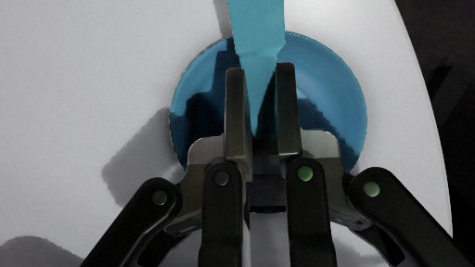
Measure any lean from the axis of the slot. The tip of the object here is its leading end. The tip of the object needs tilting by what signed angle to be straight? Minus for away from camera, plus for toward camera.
+4°
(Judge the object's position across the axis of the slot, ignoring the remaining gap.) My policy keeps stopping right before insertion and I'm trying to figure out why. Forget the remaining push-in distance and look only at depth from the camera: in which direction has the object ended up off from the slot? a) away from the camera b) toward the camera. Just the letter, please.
a
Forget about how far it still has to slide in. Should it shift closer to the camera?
Yes
